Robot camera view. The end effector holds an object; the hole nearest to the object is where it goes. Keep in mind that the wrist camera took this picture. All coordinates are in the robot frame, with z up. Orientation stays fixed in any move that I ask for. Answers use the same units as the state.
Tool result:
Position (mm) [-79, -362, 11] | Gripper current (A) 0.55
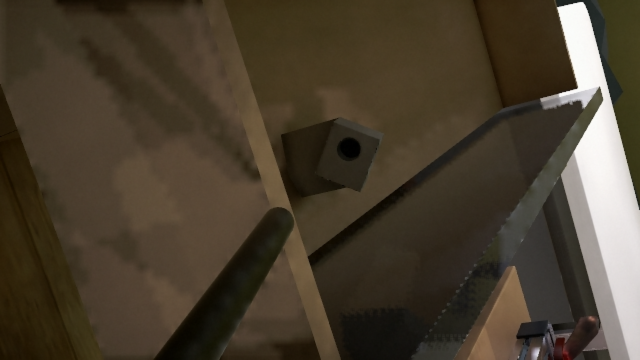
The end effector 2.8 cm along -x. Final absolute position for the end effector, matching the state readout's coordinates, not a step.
[-107, -362, 11]
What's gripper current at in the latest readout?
0.55 A
